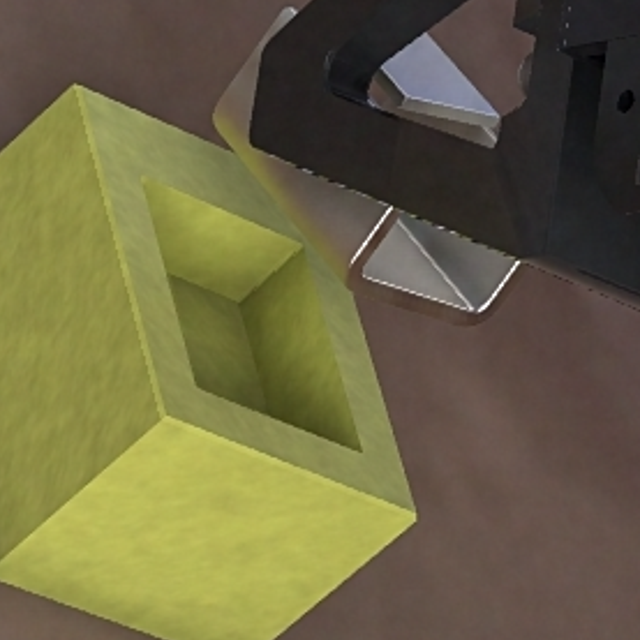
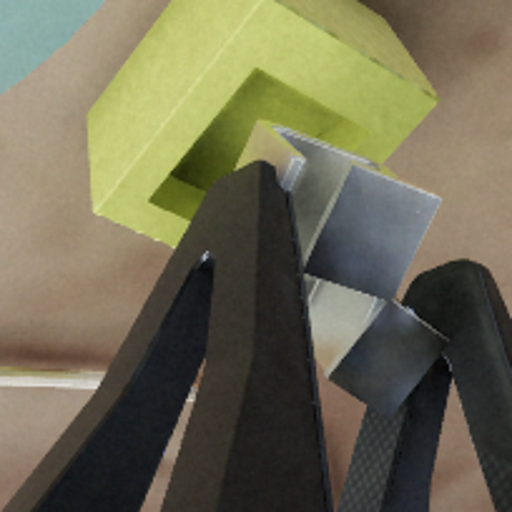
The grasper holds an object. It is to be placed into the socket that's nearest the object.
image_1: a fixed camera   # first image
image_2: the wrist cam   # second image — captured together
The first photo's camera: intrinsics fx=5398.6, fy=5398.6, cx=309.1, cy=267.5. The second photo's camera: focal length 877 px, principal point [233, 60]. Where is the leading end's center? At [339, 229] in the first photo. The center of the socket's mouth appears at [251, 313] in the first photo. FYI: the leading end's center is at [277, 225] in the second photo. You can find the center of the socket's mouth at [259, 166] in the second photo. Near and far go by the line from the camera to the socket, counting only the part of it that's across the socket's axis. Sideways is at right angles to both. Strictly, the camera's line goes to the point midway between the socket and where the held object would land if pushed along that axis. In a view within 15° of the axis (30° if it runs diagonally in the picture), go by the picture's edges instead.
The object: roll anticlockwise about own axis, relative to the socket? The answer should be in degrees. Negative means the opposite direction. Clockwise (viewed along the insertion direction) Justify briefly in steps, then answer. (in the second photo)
Across its leading end, its midline runs from [237, 309] to [318, 138]
Matched to the socket, that would run from [226, 305] to [328, 143]
So it's rolled about 8° anticlockwise
Final answer: 8

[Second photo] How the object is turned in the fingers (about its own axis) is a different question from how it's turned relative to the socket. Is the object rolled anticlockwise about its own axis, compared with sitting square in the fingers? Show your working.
Across its leading end, its midline runs from [237, 309] to [318, 138]
Square in the fingers, that would run from [227, 306] to [327, 142]
So it's rolled about 7° anticlockwise
Final answer: yes

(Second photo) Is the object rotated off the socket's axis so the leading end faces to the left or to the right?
left

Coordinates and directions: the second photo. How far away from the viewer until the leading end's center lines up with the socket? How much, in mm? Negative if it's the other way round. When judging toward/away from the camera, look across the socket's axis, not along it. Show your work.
The second photo: leading end at [277, 225], socket at [259, 166]
The first photo: leading end at [339, 229], socket at [251, 313]
Let g be the gap along the axis, d the offset away from the second photo's camera, and s the offset to the right in the second photo
s ≈ -0.2 mm
In the second photo it looks 10.0 mm out along the axis: 0.63 g + 0.78 d = 10.0
In the first photo it looks 14.3 mm out along the axis: 0.87 g + 0.06 d + 0.48 s = 14.3
Solving: g = 16.6 mm, d = -0.6 mm
Final answer: 0.6

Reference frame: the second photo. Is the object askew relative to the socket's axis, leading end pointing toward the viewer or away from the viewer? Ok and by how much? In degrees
11 deg away

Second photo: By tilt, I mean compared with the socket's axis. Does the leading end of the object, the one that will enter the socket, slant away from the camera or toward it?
away
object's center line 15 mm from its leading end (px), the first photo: [412, 129]
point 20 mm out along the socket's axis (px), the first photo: [363, 215]
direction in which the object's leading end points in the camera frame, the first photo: [-0.56, 0.77, 0.29]
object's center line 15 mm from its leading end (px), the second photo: [313, 268]
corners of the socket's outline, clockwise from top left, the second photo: [255, 66], [370, 132], [262, 254], [146, 201]
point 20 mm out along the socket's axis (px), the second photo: [283, 241]
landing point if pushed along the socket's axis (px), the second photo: [257, 164]
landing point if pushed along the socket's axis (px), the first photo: [247, 311]
